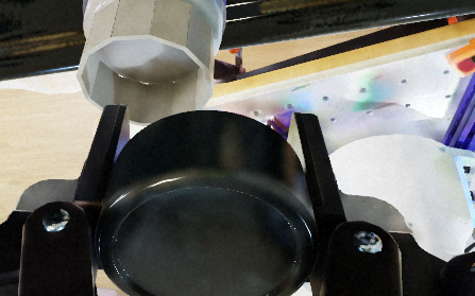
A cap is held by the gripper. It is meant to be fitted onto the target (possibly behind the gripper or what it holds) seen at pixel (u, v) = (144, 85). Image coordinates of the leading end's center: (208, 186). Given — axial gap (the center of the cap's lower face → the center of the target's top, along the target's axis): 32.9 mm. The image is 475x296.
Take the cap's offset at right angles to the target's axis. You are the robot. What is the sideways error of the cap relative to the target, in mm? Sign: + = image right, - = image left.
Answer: +19.2 mm

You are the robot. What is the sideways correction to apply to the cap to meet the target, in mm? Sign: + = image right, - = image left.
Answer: -19.2 mm

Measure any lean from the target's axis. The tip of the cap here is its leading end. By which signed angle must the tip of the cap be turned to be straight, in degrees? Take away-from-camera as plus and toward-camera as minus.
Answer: -18°

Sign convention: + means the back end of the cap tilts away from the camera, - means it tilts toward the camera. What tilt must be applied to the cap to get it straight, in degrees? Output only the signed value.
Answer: +18

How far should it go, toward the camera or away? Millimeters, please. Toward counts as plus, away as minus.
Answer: -4.0 mm

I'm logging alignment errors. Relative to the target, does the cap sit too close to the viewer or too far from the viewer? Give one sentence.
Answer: It sits too close to the viewer.

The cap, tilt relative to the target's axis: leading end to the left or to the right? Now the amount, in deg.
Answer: right, 1°
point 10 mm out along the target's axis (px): (140, 112)
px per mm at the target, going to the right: 3.5
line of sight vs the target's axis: 49°
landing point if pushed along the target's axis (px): (213, 83)
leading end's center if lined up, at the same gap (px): (128, 186)
